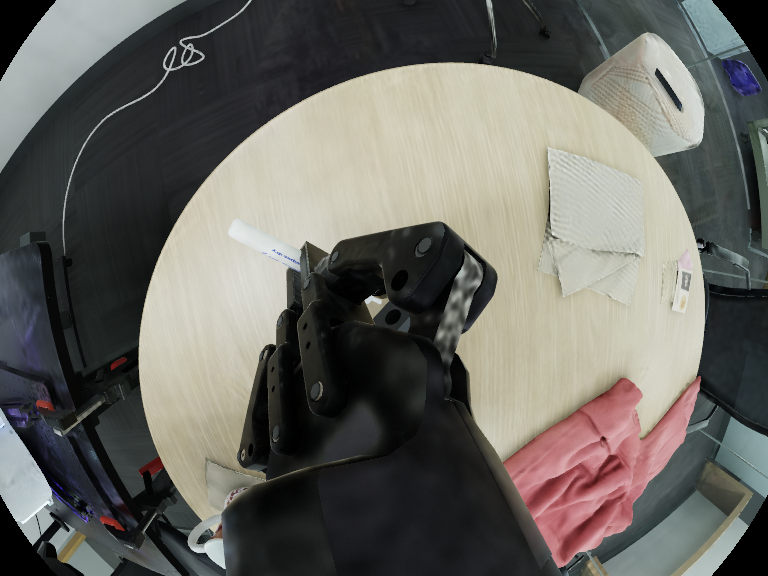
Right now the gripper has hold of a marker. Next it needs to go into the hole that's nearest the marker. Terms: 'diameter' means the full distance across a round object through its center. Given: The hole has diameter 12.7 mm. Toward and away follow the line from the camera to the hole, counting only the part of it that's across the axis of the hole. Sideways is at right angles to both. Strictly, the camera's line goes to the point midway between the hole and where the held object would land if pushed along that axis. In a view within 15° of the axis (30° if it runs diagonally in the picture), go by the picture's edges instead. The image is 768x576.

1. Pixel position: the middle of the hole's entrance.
(392, 316)
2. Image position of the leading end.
(381, 302)
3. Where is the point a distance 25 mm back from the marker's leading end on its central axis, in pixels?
(350, 287)
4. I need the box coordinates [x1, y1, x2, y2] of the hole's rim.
[385, 309, 400, 324]
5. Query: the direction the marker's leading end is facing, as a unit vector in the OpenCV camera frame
[0.72, 0.39, 0.58]
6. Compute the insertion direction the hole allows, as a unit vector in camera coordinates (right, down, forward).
[0.51, 0.58, 0.64]
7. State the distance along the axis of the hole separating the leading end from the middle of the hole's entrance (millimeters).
20.2
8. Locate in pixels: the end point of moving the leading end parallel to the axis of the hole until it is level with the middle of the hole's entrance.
(396, 318)
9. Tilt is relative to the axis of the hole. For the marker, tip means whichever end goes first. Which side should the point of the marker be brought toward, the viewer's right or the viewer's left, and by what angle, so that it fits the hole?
The viewer's left, 16°
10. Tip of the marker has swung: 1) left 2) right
2
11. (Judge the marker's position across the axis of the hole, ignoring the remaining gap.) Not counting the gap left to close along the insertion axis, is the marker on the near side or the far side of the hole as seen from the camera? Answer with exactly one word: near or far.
near
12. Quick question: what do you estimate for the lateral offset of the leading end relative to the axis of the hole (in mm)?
3.8
